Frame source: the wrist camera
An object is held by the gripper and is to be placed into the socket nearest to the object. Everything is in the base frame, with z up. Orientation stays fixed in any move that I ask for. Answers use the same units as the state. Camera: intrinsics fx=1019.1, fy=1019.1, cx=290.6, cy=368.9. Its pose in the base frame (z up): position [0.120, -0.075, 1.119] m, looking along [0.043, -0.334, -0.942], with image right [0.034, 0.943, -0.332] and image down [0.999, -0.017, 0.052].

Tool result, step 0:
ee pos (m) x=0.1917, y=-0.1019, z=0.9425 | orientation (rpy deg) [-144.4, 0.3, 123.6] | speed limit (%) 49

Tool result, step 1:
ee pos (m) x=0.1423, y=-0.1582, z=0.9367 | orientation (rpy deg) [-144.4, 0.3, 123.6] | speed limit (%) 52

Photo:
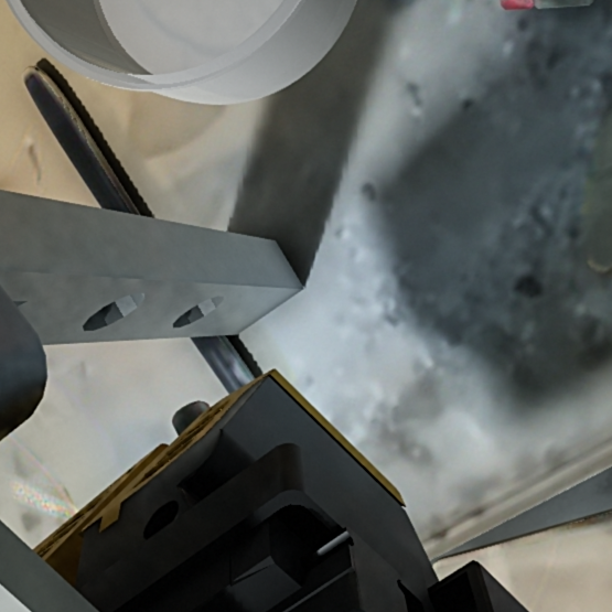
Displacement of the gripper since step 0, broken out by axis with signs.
x=-0.0494, y=-0.0563, z=-0.0058

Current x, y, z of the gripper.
x=0.1423, y=-0.1582, z=0.9367

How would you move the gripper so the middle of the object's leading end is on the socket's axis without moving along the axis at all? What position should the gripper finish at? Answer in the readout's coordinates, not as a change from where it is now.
x=0.1438, y=-0.1607, z=0.9375
